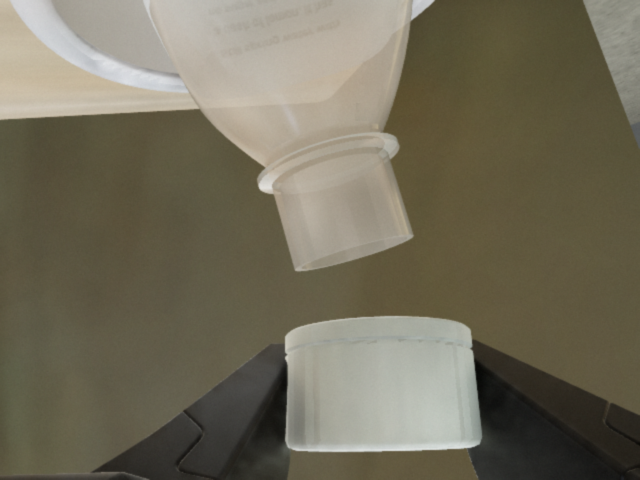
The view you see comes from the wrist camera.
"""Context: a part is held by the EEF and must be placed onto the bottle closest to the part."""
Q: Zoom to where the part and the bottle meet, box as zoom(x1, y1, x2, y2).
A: zoom(180, 140, 520, 480)
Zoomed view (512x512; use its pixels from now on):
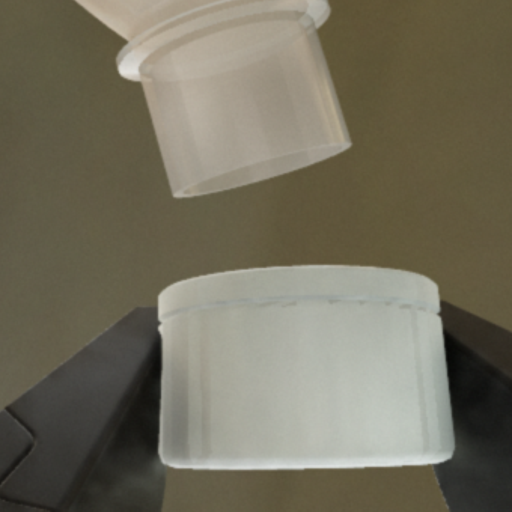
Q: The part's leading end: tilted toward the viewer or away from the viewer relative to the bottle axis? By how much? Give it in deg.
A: away, 12°
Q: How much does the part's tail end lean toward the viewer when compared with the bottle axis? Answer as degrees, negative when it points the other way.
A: 12
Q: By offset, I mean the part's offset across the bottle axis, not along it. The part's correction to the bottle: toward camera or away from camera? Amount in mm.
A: Away from camera, 11 mm.
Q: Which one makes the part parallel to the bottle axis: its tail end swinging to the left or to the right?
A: right
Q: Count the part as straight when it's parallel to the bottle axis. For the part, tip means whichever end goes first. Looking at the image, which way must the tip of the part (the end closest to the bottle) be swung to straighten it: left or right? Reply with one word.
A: left
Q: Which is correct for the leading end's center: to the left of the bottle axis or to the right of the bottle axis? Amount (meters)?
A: 0.000 m
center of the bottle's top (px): (262, 171)
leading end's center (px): (295, 291)
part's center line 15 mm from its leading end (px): (302, 425)
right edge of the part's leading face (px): (436, 285)
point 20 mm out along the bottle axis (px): (304, 318)
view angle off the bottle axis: 84°
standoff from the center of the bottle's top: 0.016 m
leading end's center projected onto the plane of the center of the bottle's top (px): (258, 162)
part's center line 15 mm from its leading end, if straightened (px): (332, 418)
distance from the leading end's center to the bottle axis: 0.011 m
